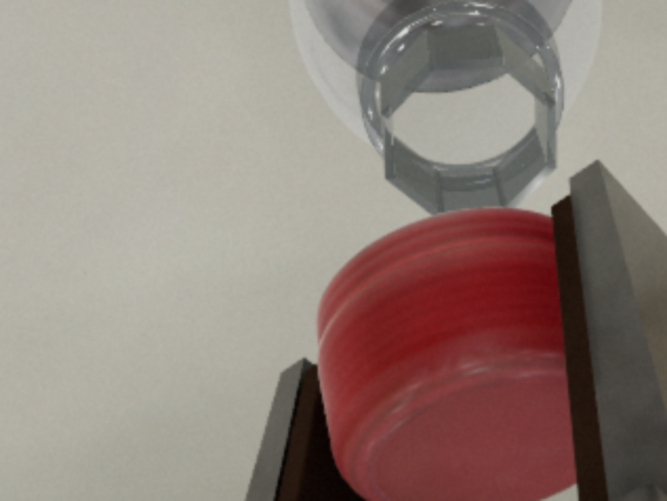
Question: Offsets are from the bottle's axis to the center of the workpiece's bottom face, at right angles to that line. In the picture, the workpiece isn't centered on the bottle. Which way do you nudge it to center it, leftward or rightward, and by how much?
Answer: Rightward, 3.9 mm

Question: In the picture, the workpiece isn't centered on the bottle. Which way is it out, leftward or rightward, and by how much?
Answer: Leftward, 3.9 mm

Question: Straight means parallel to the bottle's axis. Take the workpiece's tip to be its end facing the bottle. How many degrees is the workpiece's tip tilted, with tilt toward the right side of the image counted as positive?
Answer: -5°

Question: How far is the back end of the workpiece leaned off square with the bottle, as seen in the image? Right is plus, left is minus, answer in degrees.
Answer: 5°

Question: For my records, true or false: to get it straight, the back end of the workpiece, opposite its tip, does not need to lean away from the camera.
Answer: True
